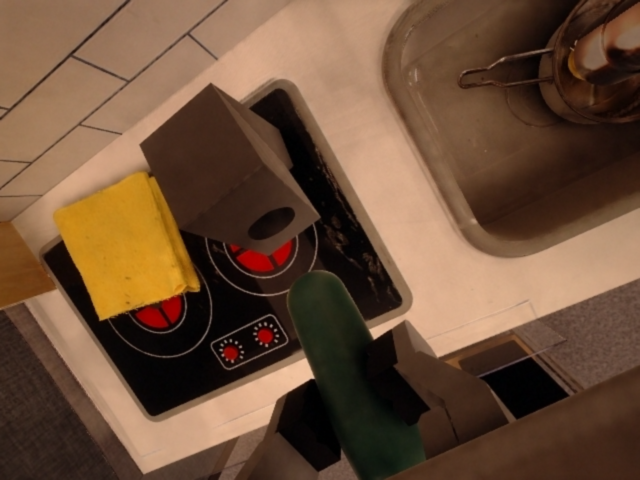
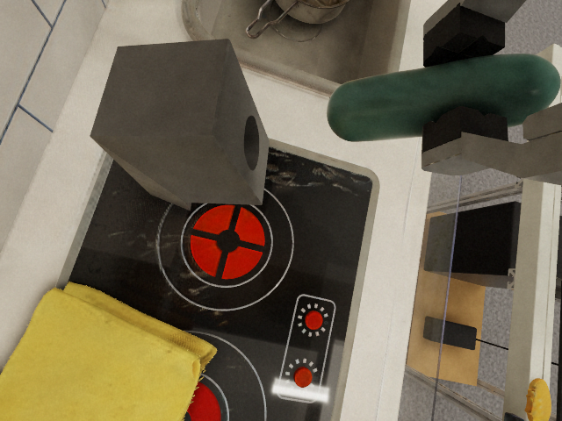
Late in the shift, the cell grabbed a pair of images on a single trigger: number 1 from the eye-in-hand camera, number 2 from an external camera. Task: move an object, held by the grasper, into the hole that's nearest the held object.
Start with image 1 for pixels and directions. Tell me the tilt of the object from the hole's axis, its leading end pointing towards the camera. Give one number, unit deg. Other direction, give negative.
-13
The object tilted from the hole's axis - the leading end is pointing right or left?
right
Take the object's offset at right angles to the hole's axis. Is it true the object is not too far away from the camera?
Yes
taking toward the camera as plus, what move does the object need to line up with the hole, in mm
-14.9 mm
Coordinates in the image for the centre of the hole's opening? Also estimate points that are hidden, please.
[272, 223]
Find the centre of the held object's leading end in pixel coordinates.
[306, 276]
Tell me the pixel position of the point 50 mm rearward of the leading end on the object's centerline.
[368, 409]
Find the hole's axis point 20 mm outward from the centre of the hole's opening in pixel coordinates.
[292, 257]
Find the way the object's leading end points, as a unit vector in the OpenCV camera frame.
[-0.41, -0.75, 0.52]
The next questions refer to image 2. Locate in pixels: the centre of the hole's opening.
[252, 142]
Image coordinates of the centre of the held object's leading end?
[327, 114]
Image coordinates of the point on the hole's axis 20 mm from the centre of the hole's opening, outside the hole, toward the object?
[294, 142]
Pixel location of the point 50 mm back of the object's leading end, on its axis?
[472, 96]
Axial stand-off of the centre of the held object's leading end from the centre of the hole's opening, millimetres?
34.8 mm
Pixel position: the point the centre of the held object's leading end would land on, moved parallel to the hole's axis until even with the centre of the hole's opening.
[244, 116]
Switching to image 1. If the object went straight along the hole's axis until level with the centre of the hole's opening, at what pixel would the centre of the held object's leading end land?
[266, 210]
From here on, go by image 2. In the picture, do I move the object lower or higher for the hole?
Move it lower in the picture.
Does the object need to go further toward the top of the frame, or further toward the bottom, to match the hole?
Further toward the bottom
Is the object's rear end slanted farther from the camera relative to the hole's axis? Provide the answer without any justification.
no
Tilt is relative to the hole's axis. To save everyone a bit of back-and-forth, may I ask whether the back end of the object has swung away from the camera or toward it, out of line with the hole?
Toward
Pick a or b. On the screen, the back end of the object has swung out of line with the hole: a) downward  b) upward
b
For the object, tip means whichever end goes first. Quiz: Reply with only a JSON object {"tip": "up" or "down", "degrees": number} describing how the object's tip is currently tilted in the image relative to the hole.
{"tip": "down", "degrees": 5}
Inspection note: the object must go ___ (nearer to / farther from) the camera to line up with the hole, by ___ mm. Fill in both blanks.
Farther from, 9.6 mm
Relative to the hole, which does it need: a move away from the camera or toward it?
away
